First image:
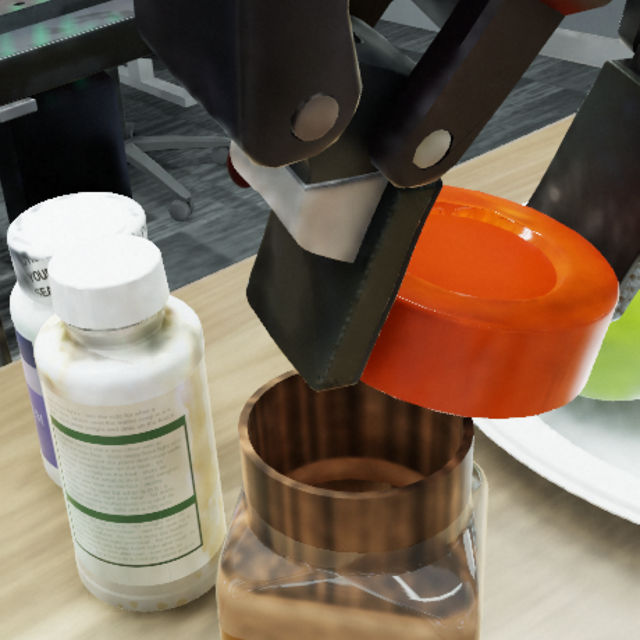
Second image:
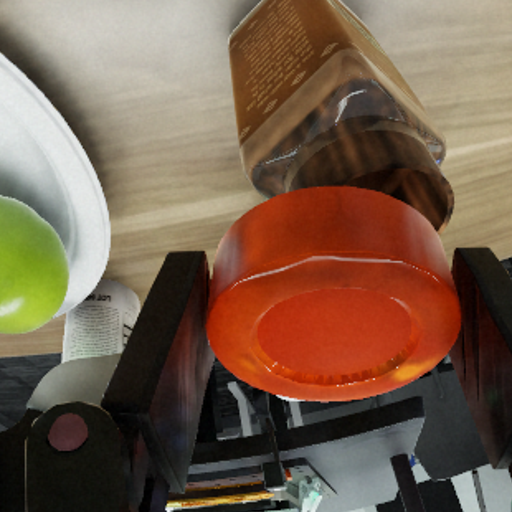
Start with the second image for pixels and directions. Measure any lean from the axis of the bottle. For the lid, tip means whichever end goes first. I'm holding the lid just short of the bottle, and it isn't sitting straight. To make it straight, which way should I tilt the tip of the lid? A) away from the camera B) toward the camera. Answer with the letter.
B
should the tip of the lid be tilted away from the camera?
no
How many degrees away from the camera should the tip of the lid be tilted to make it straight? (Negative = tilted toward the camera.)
-11.4°
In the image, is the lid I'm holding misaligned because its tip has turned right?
Yes
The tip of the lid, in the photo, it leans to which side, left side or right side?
right
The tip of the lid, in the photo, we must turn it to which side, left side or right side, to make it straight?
left
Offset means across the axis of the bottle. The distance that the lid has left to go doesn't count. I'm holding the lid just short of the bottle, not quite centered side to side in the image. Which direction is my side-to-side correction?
Rightward.
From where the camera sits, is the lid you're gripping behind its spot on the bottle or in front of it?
In front
